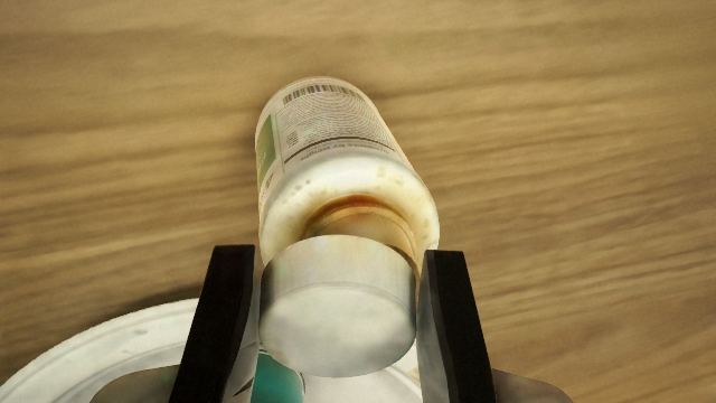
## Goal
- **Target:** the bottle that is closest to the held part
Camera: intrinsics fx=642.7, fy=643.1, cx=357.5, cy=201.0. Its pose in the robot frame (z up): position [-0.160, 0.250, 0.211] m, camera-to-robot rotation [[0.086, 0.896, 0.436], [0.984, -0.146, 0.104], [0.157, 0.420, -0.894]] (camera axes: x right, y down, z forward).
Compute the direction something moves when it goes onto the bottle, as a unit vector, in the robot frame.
[0.00, 0.00, -1.00]
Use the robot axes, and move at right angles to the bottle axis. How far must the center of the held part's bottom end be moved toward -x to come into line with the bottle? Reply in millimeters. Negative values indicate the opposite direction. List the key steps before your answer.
Move to the right ≈ 5.2 mm, along [-0.14, 0.99, 0.00]
Move further from the camera ≈ 9.6 mm, along [0.99, 0.14, 0.00]
x: 5.2 × -0.14 + 9.6 × 0.99 = 8.8 mm
=> -8.8
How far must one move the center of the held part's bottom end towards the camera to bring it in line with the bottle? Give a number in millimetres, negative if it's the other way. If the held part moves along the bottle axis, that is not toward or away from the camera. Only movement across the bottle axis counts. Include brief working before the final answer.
Leading end at (338, 285), bottle at (367, 289)
Gap along the axis ≈ 10.1 mm
Pushed straight on, it lands at (331, 257)
Its miss has a component of 40.8 px nearer to the camera
Scale that way ≈ 4.25 px/mm
Offset = 40.8 / 4.25 = 9.6 mm
=> -9.6
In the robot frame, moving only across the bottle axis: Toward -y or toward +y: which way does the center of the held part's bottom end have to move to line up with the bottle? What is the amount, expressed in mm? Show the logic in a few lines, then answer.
Move to the right ≈ 5.2 mm, along [-0.14, 0.99, 0.00]
Move further from the camera ≈ 9.6 mm, along [0.99, 0.14, 0.00]
y: 5.2 × 0.99 + 9.6 × 0.14 = 6.5 mm
=> +y, 6.5 mm
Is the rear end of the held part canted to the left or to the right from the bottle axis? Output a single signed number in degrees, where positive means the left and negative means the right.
11
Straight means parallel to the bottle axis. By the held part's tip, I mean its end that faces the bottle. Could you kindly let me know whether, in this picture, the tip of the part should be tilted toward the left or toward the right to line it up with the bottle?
The tip should be tilted toward the left.
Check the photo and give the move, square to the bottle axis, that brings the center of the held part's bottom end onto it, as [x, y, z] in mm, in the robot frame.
[8.8, 6.5, 0.0]
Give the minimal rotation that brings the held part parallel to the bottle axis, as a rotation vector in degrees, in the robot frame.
[-9, -17, 0]
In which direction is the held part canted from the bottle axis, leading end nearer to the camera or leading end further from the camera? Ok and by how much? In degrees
Nearer, 15°
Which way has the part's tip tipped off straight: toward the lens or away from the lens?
Toward the lens, by 15°.
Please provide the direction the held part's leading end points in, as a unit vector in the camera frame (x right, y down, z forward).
[-0.02, -0.68, 0.74]
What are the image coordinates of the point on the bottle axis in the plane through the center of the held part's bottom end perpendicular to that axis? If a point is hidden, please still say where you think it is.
(376, 318)
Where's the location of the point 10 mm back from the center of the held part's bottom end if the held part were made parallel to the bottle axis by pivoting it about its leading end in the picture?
(345, 317)
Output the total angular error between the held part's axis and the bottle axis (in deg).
19°
